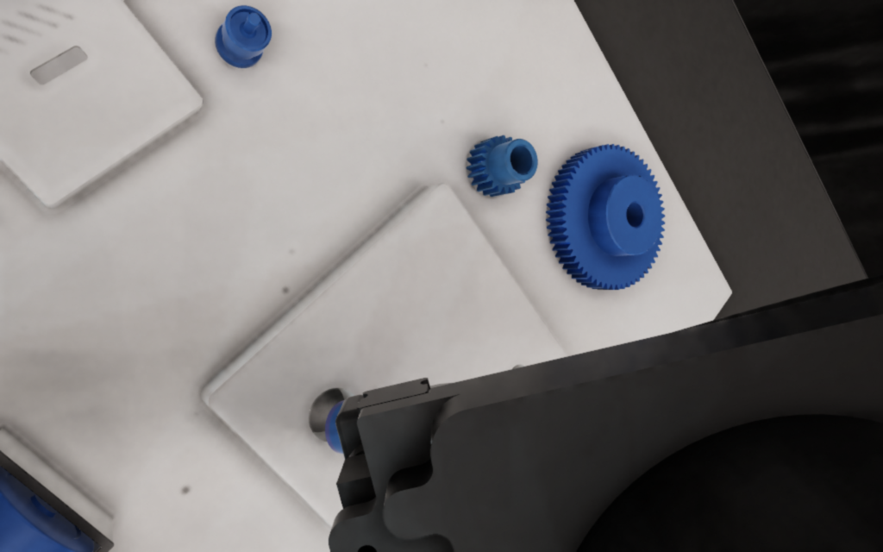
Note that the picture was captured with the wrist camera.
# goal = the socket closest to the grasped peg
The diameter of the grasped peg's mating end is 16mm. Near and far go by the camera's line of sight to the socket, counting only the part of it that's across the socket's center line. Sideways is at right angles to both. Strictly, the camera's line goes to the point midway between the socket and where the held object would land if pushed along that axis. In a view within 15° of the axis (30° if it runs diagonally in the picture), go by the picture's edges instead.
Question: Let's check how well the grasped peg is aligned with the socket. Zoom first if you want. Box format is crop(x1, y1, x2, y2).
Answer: crop(280, 360, 390, 470)
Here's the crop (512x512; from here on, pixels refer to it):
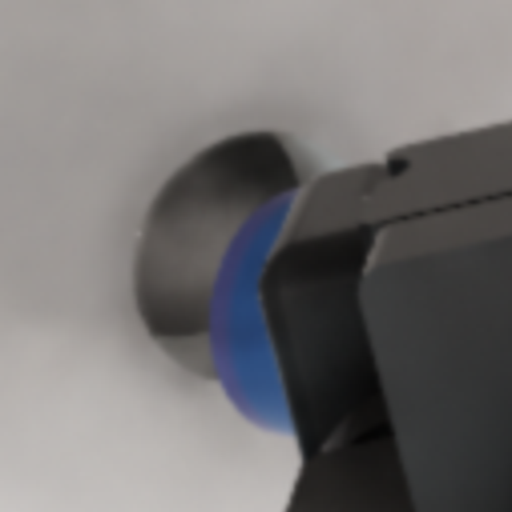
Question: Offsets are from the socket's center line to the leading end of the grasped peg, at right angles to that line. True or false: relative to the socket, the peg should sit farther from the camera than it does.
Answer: False
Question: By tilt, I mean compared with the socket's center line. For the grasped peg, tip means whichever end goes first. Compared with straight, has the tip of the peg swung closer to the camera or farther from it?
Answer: closer
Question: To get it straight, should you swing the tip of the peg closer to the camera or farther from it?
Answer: farther
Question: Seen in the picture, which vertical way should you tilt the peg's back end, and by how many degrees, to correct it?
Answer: Down, 16°
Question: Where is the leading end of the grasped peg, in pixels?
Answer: [298, 310]
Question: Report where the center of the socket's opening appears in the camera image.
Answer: [257, 257]
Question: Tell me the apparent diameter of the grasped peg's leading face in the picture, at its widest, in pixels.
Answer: 250 px
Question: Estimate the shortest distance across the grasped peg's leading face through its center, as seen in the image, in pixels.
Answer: 180 px
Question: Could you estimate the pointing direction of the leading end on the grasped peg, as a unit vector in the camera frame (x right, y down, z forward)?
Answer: [-0.78, 0.10, 0.62]
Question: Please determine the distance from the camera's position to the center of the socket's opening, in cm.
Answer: 19.4 cm
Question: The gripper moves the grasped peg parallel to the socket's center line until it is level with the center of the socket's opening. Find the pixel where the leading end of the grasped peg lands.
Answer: [267, 292]
